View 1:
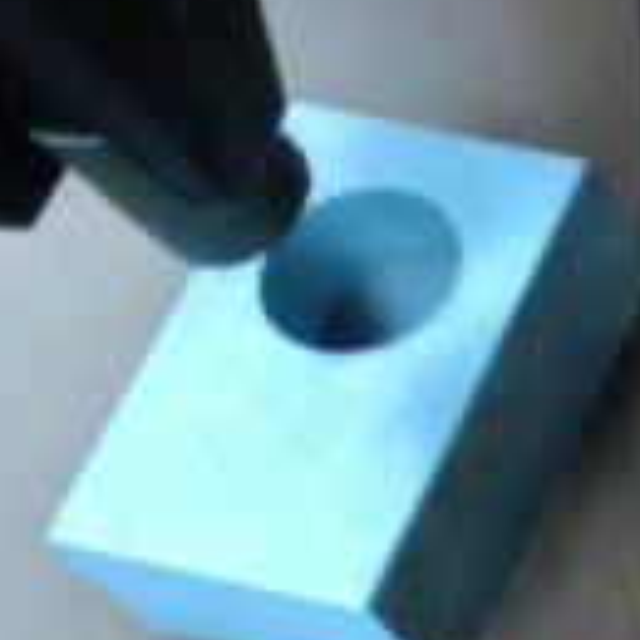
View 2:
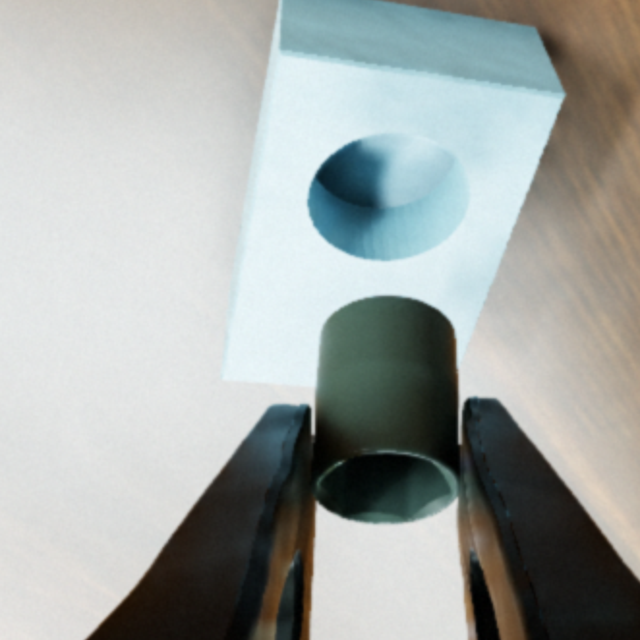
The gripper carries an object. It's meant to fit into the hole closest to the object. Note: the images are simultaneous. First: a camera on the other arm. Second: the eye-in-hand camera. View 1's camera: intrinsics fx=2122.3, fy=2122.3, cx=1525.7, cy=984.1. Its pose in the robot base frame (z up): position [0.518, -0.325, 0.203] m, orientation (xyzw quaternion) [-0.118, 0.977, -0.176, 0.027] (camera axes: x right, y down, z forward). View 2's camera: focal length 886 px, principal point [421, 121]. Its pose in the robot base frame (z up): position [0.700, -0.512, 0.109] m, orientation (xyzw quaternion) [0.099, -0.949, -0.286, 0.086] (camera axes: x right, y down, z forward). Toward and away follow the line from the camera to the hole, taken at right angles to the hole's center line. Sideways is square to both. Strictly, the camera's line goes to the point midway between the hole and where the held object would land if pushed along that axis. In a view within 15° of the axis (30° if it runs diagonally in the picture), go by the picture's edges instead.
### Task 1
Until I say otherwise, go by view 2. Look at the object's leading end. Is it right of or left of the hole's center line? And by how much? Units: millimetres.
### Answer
left, 2.1 mm
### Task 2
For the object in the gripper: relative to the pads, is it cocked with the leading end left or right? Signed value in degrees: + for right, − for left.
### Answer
2
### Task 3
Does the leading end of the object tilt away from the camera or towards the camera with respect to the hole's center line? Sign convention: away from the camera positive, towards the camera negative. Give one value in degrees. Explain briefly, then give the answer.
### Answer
If it were straight, the object would be seen about 48° from end-on
It's seen about 53° from end-on
Its tail end leans 53 - 48 = 5° away from the camera, so its leading end points towards the camera
So: -5
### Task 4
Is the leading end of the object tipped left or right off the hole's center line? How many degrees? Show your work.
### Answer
Leading end at [388, 336]
10 mm back along its center line: [387, 410]
If it were straight, that would be at [395, 405]
The difference has a component of 8.4 px left
At about 9.14 px/mm, that's 8.4 / 9.14 = 0.9 mm
Its tail end leans asin(0.9 / 10) = 5° that way, so its leading end points right
So: right, 5°
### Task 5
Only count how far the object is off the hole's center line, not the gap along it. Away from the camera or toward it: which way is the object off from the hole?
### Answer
away
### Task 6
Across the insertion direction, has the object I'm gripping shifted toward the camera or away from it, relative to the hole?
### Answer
It has shifted away from the camera.
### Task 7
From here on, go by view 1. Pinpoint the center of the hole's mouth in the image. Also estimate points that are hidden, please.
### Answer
[360, 269]
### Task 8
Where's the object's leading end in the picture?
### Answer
[236, 200]
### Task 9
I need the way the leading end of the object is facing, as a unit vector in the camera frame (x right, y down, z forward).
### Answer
[0.10, 0.26, 0.96]
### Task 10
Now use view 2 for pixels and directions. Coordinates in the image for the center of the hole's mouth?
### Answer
[389, 200]
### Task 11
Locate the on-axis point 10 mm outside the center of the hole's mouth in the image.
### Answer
[396, 251]
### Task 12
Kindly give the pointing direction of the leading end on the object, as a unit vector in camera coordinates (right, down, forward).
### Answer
[-0.02, -0.64, 0.77]
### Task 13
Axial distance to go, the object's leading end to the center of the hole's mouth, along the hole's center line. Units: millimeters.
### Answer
17.8 mm
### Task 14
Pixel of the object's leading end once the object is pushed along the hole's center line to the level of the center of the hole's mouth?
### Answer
[378, 236]
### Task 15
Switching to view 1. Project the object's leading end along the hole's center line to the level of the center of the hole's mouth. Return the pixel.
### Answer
[333, 317]
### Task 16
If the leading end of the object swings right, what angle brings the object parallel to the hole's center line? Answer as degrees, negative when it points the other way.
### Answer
-7
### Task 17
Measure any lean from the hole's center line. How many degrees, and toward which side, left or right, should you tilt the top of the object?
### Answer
7 degrees, right
